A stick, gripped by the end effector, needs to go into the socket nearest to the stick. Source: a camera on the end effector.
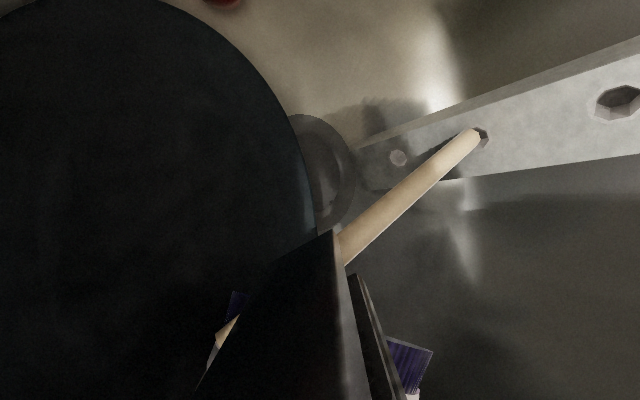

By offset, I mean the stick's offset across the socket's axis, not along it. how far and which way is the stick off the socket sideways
2.2 mm left

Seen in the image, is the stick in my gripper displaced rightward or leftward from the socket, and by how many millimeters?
Leftward, 2.2 mm

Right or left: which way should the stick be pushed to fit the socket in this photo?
It should be pushed to the right.

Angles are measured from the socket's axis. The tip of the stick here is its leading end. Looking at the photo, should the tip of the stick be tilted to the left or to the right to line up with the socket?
To the left.

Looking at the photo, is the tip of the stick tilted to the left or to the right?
To the right.

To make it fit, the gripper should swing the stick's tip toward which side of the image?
Left

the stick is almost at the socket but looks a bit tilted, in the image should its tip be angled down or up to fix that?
its tip should be angled down.

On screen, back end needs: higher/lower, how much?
Higher, 5°
